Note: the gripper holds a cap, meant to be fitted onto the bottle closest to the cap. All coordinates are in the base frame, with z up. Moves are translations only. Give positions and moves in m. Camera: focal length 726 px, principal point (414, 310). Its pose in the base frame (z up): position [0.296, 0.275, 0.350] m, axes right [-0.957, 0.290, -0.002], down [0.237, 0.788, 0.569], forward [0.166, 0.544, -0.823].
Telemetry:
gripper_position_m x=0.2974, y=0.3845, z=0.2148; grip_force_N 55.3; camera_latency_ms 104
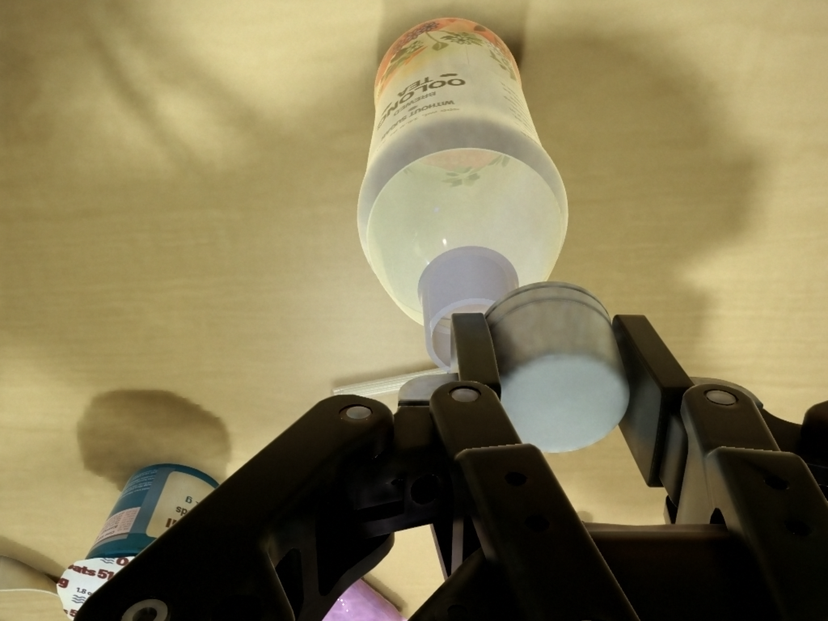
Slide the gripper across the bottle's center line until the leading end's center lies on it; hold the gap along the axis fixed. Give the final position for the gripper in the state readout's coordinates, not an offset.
x=0.3137, y=0.3863, z=0.2148
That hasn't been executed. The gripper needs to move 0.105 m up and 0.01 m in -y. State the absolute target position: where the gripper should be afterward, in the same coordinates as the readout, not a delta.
x=0.2974, y=0.3745, z=0.3198
